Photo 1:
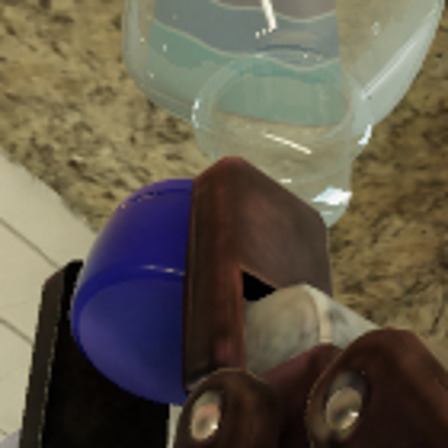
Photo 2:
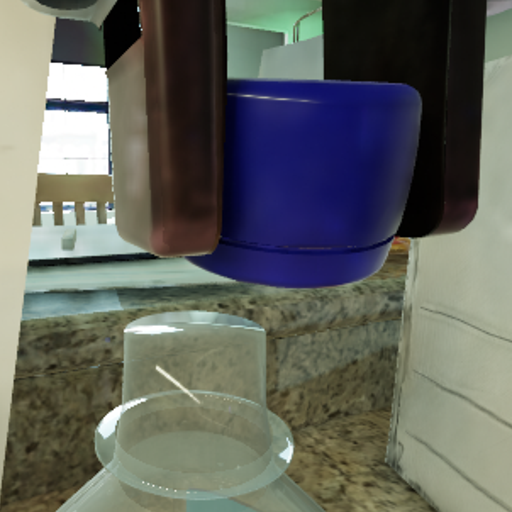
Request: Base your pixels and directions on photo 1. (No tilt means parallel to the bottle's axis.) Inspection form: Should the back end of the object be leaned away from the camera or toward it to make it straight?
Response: The back end should be leaned 10° away from the camera.

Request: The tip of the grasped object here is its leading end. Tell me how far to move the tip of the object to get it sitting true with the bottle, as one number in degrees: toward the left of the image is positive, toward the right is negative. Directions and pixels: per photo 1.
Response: 7°

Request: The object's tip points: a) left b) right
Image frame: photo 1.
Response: b

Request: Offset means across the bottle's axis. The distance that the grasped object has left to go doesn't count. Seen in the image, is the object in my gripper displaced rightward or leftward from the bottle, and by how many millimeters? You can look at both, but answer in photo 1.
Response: Leftward, 13.4 mm

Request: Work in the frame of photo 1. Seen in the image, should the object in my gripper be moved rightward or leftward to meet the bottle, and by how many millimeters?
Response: Rightward, 13.4 mm

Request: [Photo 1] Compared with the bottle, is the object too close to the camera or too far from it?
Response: Too close

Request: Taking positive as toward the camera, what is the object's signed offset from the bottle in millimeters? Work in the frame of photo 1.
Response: +3.1 mm
